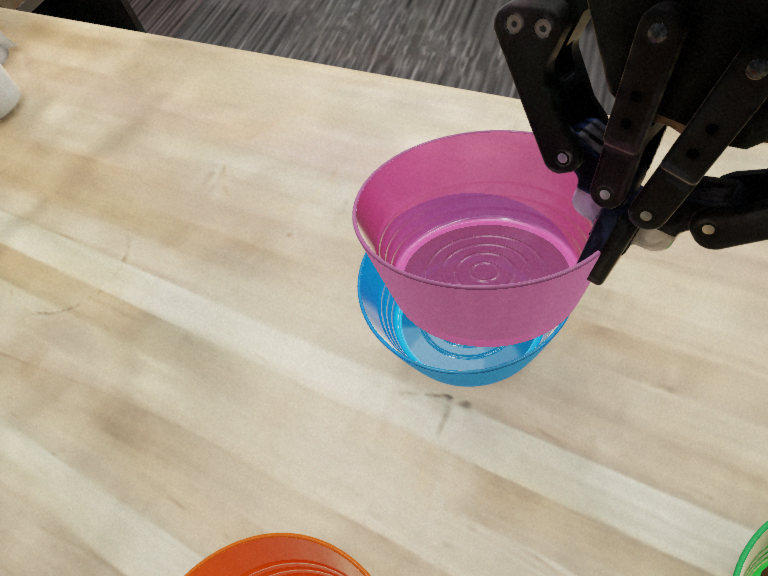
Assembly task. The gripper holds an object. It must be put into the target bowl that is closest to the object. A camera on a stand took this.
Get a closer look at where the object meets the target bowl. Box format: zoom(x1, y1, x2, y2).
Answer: zoom(298, 106, 768, 576)
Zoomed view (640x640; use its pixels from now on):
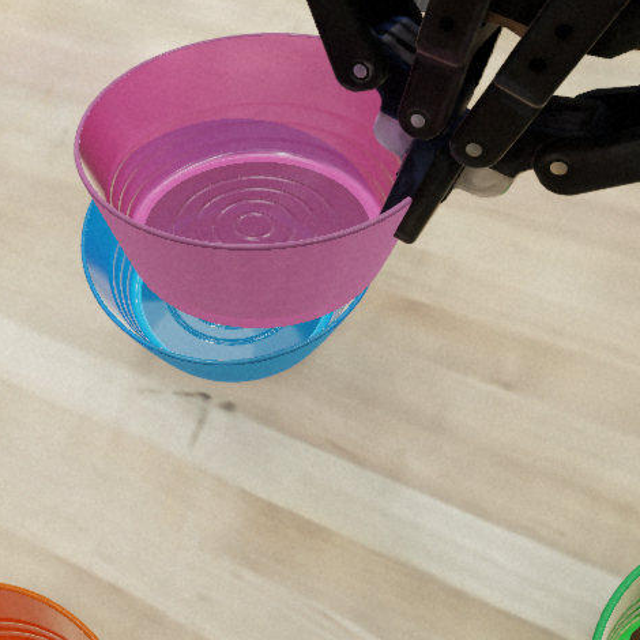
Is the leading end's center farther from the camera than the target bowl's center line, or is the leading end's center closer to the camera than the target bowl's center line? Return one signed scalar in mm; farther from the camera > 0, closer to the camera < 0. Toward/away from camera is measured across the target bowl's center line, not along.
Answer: -12.8
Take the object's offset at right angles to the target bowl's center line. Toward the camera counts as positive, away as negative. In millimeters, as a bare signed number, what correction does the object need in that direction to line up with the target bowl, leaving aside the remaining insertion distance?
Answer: -12.8
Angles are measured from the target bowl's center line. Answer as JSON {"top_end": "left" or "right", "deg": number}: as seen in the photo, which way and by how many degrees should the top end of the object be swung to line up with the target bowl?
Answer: {"top_end": "left", "deg": 2}
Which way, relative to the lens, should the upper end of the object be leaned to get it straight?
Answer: Toward the lens
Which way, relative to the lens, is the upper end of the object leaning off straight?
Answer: Away from the lens
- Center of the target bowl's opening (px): (226, 228)
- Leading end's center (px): (254, 232)
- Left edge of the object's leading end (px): (129, 239)
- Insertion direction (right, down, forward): [0.18, 0.55, 0.82]
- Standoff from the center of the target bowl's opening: 13.9 mm
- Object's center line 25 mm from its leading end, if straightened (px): (252, 192)
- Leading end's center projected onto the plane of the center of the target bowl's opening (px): (255, 253)
